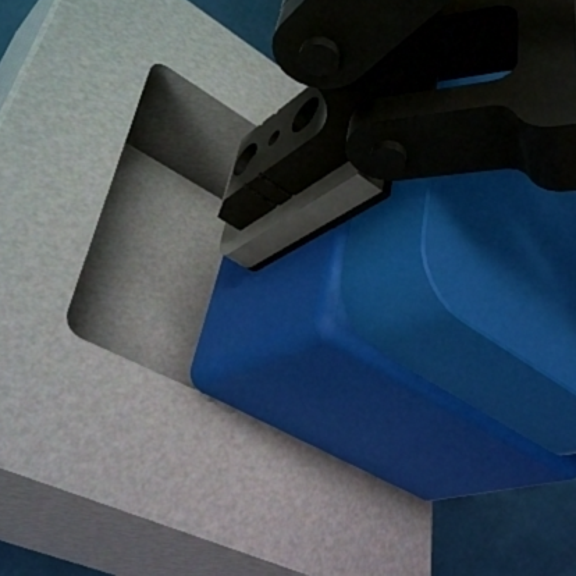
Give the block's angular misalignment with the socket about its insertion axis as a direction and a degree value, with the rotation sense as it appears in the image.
clockwise 2 deg
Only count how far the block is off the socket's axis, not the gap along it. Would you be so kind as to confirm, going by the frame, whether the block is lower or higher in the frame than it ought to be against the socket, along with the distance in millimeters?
Lower, 19.7 mm
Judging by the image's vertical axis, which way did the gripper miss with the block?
Down
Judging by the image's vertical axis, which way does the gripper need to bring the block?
Up
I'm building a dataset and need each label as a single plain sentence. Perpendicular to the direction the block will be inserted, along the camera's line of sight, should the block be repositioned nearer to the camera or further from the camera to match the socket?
It should be repositioned nearer to the camera.
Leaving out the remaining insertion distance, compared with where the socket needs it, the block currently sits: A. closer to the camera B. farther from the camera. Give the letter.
B
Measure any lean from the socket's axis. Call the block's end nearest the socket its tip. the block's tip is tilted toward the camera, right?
no
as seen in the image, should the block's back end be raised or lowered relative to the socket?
it should be raised.
